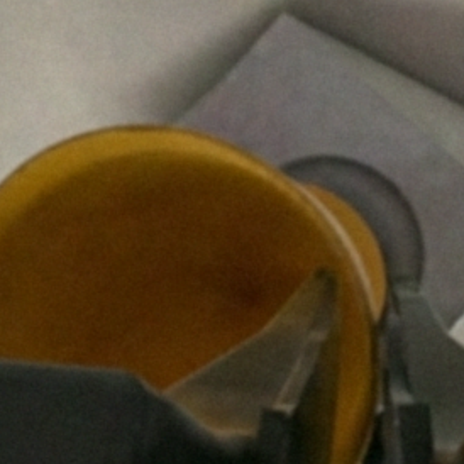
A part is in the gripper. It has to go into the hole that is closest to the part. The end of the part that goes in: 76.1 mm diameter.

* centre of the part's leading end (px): [283, 282]
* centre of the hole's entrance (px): [322, 255]
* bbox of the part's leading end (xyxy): [186, 182, 384, 380]
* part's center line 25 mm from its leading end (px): [272, 288]
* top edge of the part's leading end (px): [283, 181]
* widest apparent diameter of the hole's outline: 202 px
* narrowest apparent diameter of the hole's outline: 198 px
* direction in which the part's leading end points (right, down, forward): [0.05, 0.08, 1.00]
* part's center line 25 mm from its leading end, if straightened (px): [267, 285]
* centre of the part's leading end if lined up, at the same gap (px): [317, 255]
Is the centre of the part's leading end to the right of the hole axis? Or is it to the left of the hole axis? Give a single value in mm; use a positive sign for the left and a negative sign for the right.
+12.8
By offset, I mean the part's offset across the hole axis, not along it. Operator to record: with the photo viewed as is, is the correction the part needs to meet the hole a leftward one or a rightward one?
Rightward
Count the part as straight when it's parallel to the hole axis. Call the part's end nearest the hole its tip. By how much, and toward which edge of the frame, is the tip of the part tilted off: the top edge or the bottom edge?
2° toward the top edge
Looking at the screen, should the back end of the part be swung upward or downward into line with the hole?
upward
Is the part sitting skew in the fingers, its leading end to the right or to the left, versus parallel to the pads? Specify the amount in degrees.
right, 2°
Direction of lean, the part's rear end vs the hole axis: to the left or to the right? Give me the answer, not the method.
right
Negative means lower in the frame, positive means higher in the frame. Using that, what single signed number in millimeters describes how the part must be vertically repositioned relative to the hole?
+10.2 mm
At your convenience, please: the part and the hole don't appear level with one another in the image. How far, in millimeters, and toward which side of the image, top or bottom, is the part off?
Toward the bottom, 10.2 mm
